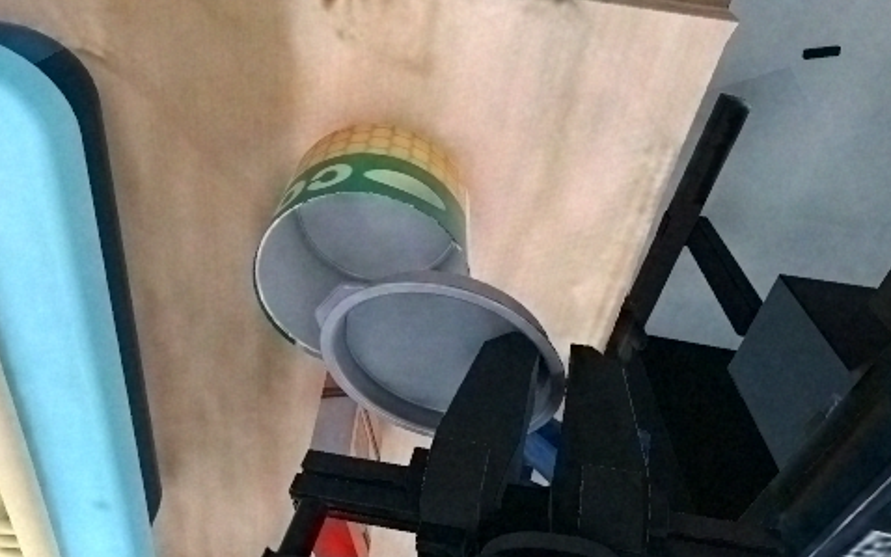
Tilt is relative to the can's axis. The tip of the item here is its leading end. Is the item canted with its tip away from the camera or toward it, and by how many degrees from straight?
Tip toward the camera, 12°
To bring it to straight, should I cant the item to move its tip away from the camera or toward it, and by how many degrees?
Tip away from the camera, 12°
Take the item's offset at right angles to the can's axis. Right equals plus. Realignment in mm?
-25.4 mm
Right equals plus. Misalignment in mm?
25.4 mm
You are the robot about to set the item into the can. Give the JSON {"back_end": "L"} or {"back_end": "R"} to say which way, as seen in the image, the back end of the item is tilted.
{"back_end": "L"}
